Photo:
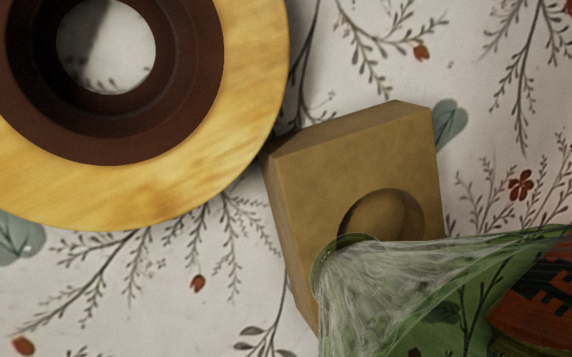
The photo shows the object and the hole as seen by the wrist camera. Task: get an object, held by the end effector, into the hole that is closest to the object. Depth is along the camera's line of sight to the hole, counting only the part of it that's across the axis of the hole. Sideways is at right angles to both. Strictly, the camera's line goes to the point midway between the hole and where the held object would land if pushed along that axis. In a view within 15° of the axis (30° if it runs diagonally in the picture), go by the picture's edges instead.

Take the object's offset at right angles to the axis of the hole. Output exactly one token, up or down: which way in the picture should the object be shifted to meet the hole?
up
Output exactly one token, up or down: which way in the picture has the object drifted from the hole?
down
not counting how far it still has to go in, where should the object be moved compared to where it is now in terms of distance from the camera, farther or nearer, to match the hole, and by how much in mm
farther, 5 mm
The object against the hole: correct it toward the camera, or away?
away
